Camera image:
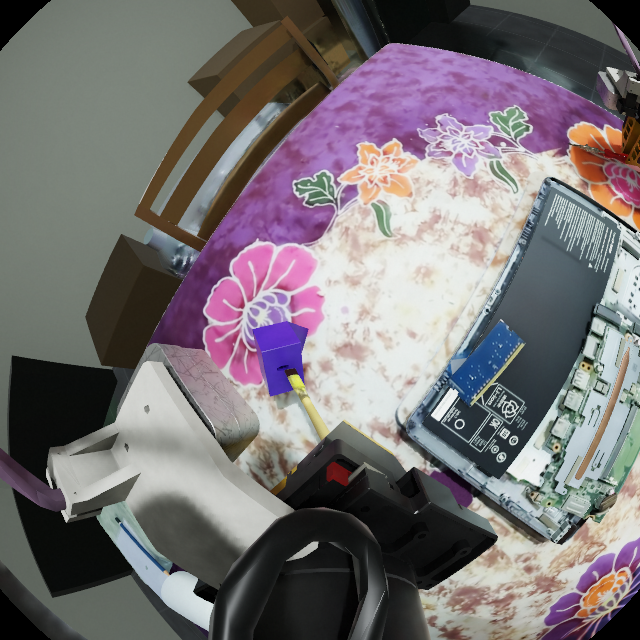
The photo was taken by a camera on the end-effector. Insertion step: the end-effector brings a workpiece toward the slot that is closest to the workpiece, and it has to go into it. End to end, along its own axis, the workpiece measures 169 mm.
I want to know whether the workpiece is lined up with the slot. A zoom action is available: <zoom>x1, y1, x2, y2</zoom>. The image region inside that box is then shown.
<zoom>230, 320, 330, 420</zoom>
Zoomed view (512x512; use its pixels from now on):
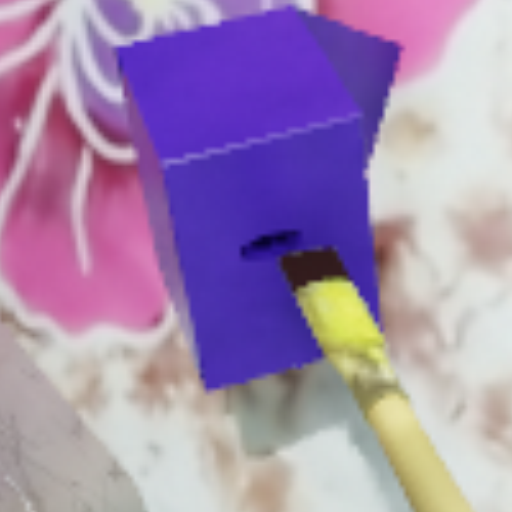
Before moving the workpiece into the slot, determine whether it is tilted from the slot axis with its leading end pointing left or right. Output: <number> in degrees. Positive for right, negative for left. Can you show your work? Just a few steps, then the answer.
Leading end at (305, 254)
50 mm back along its center line: (410, 453)
If it were straight, that would be at (412, 456)
The difference has a component of 0.0 px left
At about 7.09 px/mm, that's 0.0 / 7.09 = 0.0 mm
Its rear end leans asin(0.0 / 50) = 0° that way
Answer: 0
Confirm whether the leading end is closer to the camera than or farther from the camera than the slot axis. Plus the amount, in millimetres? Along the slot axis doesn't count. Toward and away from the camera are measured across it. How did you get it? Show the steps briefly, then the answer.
Leading end at (305, 254), slot at (271, 245)
Gap along the axis ≈ 4.2 mm
Pushed straight in, it lands at (298, 240)
Its miss has a component of 6.7 px farther from the camera
Scale that way ≈ 4.59 px/mm
Offset = 6.7 / 4.59 = 1.5 mm
Answer: Farther, 1.5 mm
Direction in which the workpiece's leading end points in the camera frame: [-0.37, -0.42, 0.82]
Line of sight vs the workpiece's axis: 39°
